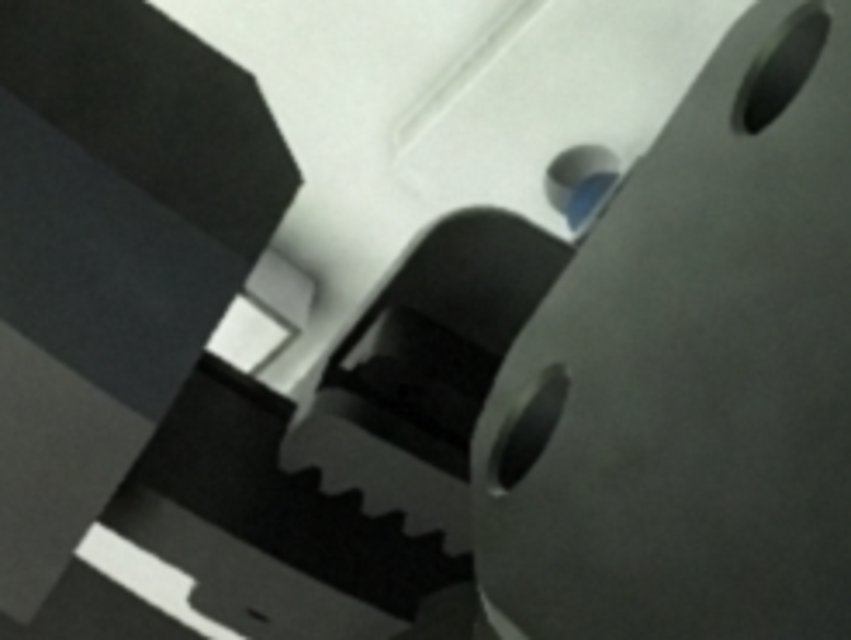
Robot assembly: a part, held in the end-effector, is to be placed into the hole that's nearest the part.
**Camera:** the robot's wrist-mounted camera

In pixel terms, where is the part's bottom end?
x=606, y=212
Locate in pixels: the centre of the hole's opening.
x=587, y=183
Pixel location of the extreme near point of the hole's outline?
x=579, y=145
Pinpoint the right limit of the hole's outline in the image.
x=630, y=175
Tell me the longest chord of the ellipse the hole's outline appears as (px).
86
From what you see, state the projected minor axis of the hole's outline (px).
75
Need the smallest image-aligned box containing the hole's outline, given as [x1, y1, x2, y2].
[544, 144, 630, 221]
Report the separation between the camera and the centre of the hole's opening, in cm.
20.6 cm
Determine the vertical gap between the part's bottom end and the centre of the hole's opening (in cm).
0.58
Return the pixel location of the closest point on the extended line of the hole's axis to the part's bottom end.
x=590, y=197
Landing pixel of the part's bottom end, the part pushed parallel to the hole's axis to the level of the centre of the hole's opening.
x=603, y=198
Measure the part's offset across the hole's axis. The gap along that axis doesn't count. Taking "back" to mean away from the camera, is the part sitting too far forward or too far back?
too far back
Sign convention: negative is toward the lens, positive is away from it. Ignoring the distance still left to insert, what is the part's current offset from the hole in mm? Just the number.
4.0
